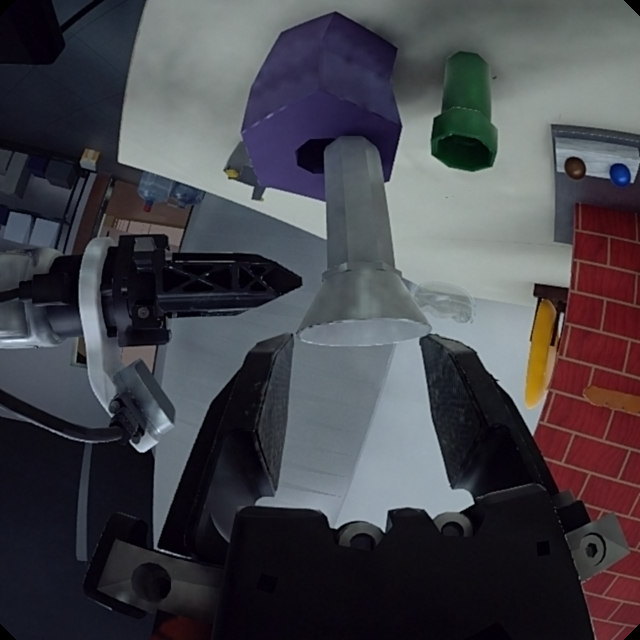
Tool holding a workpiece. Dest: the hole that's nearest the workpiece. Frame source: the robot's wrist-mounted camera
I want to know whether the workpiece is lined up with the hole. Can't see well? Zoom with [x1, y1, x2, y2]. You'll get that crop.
[270, 80, 520, 330]
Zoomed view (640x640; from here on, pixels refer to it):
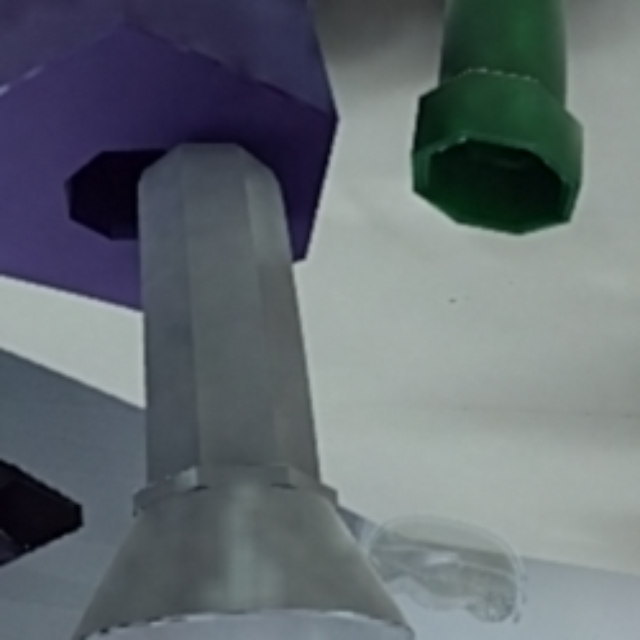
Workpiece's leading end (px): [206, 186]
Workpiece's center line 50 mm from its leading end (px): [229, 450]
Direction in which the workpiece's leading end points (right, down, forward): [-0.01, -0.97, 0.24]

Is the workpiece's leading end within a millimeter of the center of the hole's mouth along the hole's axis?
Yes
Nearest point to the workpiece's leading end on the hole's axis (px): [135, 200]

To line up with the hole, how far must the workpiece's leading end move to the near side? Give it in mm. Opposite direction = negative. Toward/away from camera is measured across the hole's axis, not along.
-2.8

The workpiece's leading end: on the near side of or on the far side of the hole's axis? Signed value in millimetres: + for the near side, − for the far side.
2.8

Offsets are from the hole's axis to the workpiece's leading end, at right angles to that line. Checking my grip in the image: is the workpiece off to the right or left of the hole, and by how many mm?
Right, 12.0 mm

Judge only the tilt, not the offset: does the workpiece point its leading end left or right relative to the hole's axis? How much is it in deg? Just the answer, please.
0°
